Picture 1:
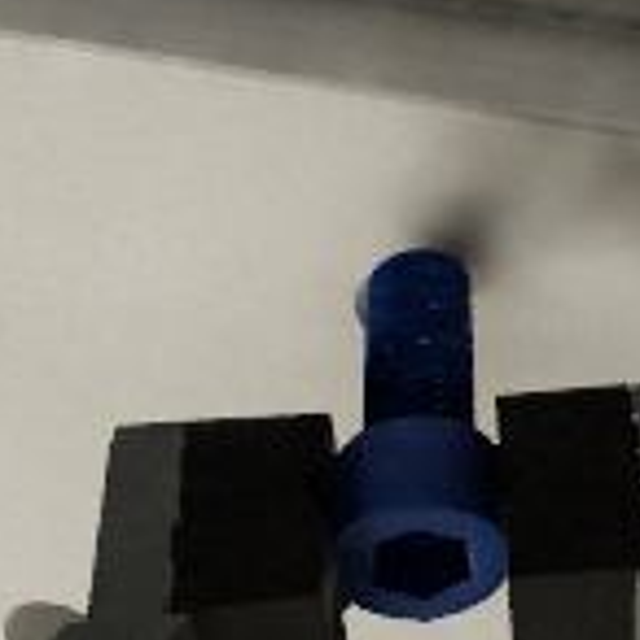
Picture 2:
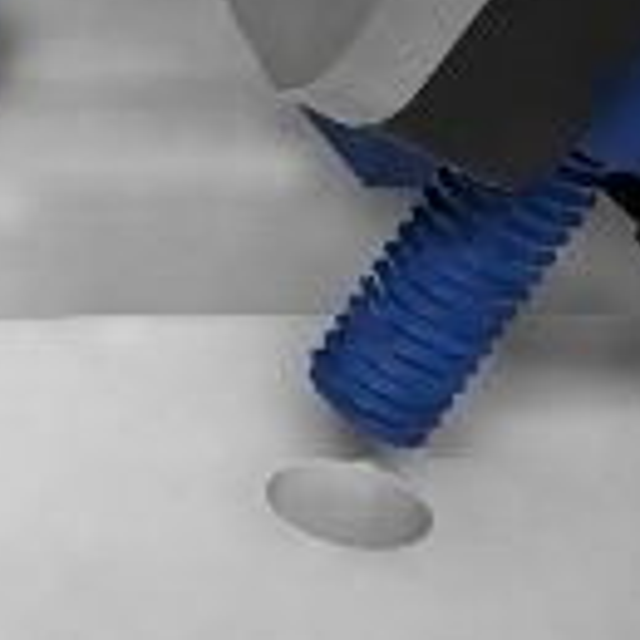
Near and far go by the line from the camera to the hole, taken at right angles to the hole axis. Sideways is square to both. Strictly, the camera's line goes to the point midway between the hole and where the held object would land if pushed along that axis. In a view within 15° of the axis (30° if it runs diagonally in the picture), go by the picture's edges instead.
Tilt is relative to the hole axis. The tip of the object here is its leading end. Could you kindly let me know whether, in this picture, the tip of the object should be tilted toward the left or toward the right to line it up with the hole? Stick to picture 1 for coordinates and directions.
The tip should be tilted toward the right.
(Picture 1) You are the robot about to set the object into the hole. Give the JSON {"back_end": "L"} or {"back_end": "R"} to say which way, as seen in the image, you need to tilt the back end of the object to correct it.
{"back_end": "L"}
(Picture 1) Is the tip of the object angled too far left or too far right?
Too far left
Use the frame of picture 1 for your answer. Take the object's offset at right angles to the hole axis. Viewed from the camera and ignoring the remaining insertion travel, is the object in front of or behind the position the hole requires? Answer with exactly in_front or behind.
in_front
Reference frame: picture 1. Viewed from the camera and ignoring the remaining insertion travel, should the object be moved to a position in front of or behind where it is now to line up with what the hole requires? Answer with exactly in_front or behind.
behind
